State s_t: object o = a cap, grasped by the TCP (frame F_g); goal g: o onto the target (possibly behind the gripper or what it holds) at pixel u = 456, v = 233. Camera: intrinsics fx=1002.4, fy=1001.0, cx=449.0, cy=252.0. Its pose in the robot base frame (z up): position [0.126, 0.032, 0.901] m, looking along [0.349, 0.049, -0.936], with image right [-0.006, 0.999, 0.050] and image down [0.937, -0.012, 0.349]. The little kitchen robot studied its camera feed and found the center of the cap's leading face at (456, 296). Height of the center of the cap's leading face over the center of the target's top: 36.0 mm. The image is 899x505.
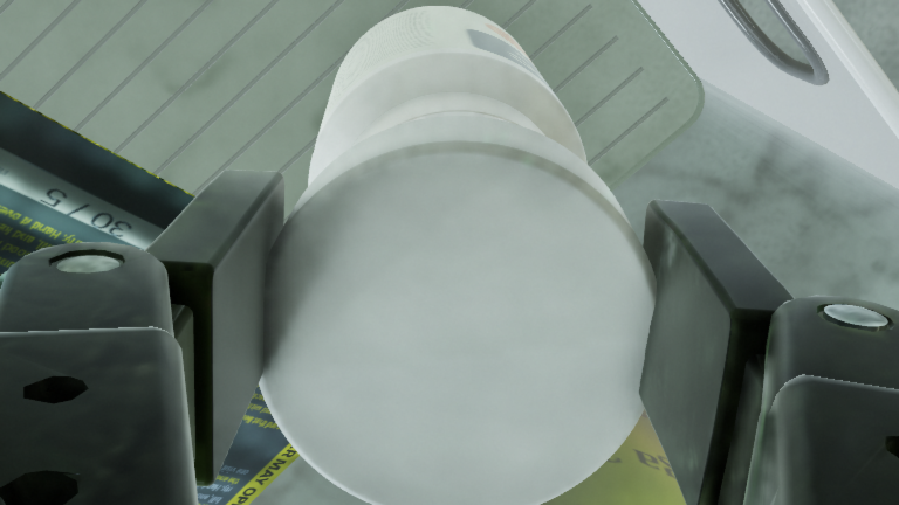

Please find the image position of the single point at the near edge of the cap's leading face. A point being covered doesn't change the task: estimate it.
(428, 116)

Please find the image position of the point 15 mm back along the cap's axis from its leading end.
(456, 344)

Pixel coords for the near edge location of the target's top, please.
(436, 110)

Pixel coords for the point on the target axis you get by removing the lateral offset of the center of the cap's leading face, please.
(471, 326)

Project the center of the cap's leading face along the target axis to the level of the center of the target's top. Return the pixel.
(443, 209)

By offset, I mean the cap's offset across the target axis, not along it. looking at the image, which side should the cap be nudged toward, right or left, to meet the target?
right

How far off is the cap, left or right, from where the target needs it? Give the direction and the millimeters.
1.3 mm left

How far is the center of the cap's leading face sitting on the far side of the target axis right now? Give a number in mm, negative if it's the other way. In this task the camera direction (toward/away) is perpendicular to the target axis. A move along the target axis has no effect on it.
-4.4

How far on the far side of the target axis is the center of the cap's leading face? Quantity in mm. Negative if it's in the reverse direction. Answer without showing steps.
-4.4

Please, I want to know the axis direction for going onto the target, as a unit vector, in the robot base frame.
[0.00, 0.00, -1.00]

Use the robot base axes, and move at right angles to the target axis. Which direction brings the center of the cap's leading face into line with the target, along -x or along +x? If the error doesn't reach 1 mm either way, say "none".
+x

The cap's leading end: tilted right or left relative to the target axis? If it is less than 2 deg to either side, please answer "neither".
Right

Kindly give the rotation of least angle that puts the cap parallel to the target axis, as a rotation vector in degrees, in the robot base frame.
[-3, 2, 0]

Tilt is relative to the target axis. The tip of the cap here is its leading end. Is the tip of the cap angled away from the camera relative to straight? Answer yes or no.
yes

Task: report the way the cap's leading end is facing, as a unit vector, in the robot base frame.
[0.03, 0.06, -1.00]
